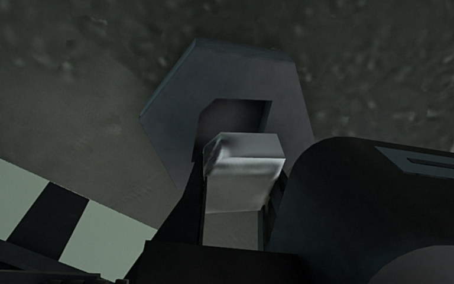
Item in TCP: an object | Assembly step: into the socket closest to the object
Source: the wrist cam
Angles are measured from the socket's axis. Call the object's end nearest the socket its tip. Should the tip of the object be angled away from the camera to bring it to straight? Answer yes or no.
yes
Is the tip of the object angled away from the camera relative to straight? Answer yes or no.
no
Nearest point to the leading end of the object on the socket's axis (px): (231, 151)
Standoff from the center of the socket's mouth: 19.5 mm
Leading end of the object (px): (234, 164)
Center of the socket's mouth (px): (229, 132)
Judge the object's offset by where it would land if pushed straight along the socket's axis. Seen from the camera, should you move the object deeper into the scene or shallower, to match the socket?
Shallower
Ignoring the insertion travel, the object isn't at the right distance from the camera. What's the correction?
Bring it closer to the camera.
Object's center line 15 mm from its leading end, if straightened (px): (236, 182)
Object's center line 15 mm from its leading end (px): (236, 183)
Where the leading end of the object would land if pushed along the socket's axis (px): (231, 144)
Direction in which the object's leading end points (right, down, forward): [-0.06, -0.53, 0.84]
